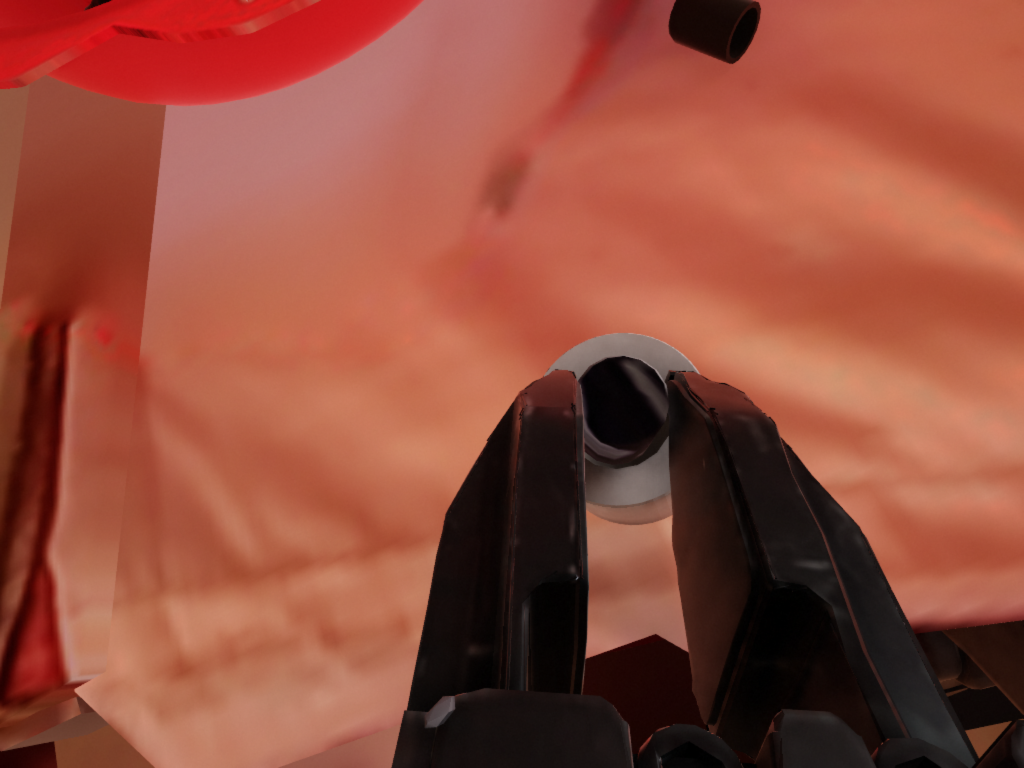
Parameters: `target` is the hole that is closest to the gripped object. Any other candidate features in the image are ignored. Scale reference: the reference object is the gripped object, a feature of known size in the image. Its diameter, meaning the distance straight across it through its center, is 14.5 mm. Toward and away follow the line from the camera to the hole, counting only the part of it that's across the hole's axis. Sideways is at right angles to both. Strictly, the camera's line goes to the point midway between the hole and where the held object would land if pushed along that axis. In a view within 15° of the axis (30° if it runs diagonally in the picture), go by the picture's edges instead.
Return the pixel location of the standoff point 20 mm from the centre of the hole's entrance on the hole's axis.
(601, 380)

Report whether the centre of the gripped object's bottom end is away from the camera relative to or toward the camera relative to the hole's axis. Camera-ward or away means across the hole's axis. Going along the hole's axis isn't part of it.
Toward

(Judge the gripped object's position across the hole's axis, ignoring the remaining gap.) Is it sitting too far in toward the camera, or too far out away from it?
Too far in toward the camera

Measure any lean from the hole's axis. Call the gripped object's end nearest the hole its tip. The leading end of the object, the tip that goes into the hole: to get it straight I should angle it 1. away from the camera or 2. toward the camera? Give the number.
2

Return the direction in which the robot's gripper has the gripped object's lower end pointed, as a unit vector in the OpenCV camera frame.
[0.08, 0.29, 0.95]

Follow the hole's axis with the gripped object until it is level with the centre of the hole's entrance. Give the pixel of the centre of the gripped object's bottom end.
(617, 432)

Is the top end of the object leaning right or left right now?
Right

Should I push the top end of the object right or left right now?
Left

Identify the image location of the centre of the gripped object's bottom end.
(613, 424)

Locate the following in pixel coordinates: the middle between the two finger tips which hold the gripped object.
(617, 378)

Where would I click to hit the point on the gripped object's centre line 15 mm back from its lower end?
(620, 402)

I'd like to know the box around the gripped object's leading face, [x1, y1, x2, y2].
[573, 386, 654, 464]

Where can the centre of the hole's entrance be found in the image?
(616, 415)

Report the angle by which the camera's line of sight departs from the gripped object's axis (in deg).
14°

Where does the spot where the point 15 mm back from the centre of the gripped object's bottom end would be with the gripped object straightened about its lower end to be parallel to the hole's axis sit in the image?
(601, 398)
